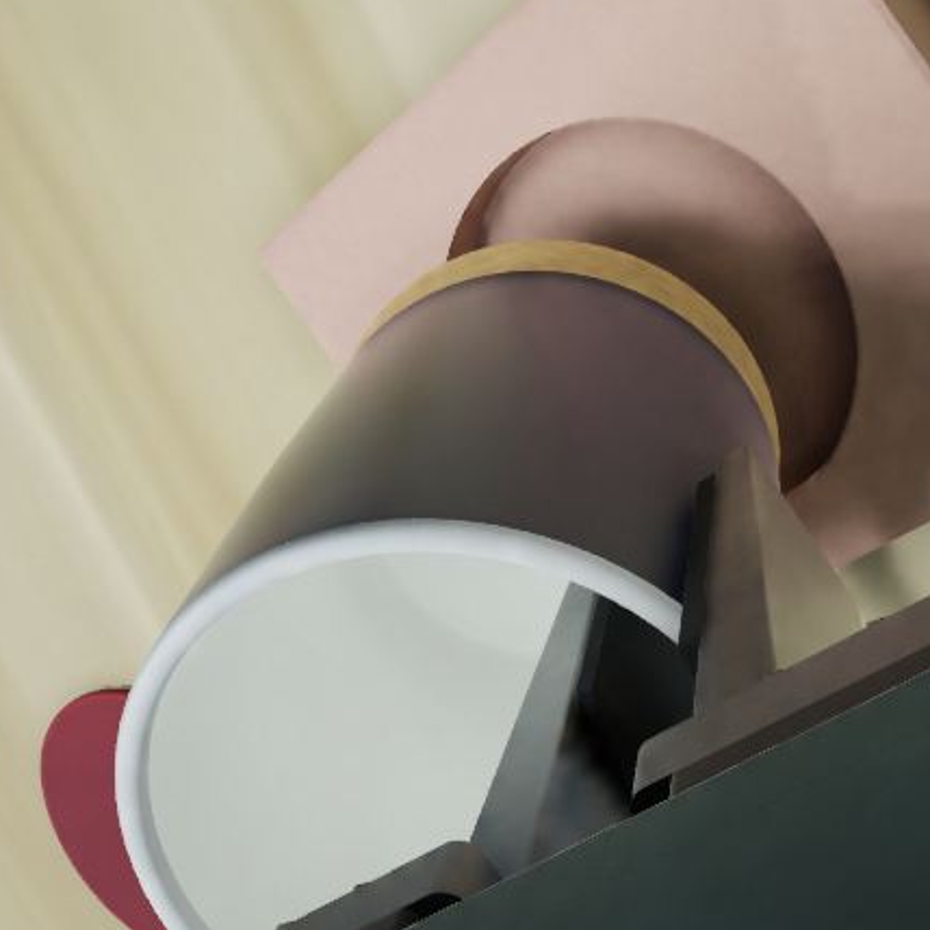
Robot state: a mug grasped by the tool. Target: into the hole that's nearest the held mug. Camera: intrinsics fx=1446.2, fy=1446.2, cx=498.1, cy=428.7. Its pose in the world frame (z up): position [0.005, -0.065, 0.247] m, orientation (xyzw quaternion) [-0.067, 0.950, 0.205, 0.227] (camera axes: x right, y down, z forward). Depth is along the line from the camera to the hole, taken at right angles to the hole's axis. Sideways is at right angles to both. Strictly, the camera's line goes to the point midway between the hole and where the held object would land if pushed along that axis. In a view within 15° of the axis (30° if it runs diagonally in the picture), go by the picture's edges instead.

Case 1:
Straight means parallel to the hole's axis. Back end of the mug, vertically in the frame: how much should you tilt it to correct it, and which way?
13.8°, up
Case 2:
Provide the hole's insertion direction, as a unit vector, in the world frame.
[0.00, 0.00, -1.00]
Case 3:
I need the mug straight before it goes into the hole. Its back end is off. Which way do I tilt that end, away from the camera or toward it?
Away from the camera.
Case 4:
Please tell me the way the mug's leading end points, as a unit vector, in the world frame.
[0.33, 0.01, -0.94]
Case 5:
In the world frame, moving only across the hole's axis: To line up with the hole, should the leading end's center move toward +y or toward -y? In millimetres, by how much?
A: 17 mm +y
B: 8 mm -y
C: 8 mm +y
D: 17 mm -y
D
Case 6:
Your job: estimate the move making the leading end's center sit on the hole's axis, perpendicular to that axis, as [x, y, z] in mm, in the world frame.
[-7.2, -16.8, 0.0]
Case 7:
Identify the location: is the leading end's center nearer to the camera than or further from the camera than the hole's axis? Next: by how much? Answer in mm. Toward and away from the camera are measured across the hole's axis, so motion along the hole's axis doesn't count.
17 mm further
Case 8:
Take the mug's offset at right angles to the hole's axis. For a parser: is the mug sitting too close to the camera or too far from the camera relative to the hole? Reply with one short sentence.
It is too far from the camera.
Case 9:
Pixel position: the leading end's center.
(552, 453)
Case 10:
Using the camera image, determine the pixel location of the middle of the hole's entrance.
(635, 340)
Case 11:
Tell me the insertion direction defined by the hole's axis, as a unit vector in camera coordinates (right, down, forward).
[0.46, -0.36, 0.81]
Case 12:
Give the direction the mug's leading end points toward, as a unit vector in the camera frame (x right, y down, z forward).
[0.14, -0.40, 0.90]
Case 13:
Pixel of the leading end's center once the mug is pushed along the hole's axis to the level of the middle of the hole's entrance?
(592, 418)
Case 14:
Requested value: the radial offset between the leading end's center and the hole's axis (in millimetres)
18
